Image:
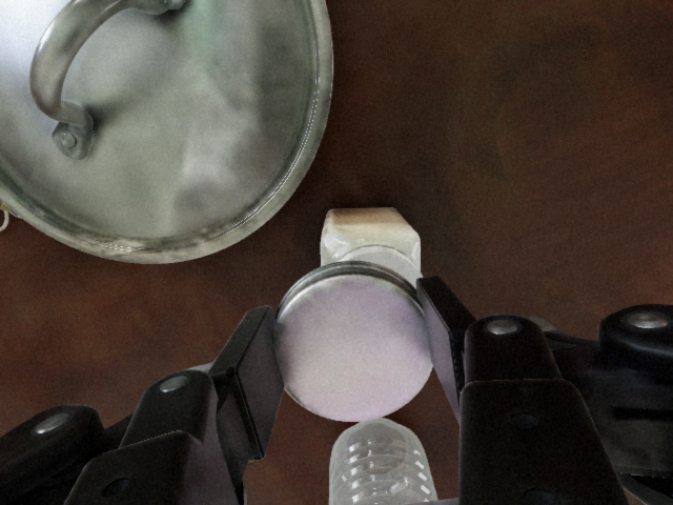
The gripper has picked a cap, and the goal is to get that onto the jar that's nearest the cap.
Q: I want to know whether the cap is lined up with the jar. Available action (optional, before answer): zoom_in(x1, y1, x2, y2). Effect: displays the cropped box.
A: zoom_in(300, 170, 550, 420)
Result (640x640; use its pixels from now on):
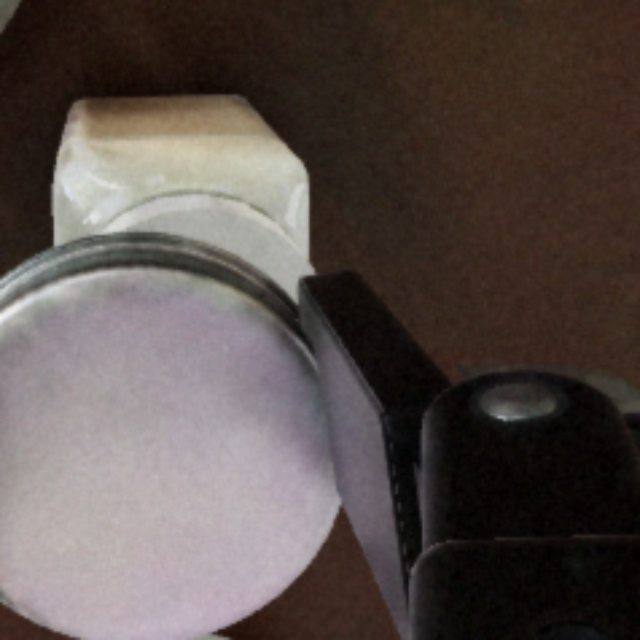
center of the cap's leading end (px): x=134, y=421
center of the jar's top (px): x=196, y=340
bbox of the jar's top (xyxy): [61, 208, 331, 464]
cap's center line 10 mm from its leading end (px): x=135, y=466
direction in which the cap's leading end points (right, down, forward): [0.02, -0.26, 0.96]
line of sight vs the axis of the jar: 22°
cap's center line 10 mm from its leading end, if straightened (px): x=137, y=464
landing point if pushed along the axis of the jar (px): x=126, y=318
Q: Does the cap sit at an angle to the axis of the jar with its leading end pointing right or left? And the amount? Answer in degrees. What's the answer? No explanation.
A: 1° right
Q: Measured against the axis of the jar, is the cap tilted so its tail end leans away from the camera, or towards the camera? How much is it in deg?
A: 1° away
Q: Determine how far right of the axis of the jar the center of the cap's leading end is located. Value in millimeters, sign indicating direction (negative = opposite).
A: -9
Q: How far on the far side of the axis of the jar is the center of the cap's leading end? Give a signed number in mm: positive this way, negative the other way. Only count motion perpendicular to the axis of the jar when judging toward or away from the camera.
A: -5
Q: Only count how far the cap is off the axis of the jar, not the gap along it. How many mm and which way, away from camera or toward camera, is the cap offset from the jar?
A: 5 mm toward the camera.
